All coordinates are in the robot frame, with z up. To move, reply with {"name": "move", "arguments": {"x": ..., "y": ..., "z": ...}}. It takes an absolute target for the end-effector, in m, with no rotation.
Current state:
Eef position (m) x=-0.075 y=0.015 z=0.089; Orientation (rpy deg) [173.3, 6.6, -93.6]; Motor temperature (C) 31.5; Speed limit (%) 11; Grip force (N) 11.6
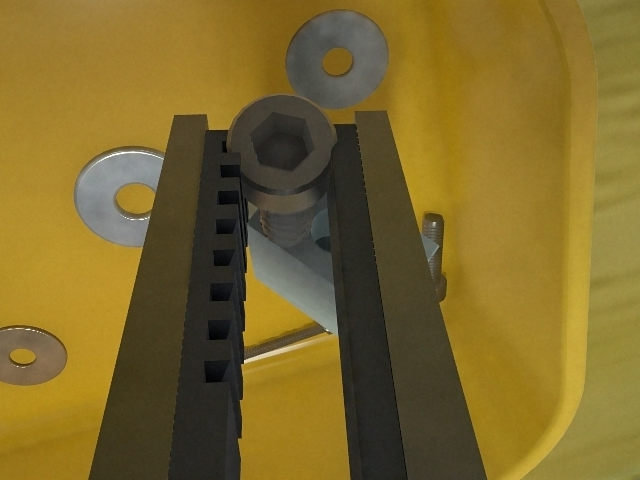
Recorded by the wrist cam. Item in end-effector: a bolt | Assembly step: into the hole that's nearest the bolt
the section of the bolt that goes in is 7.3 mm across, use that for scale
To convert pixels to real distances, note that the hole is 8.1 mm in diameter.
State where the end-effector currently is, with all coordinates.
x=-0.075 y=0.015 z=0.089
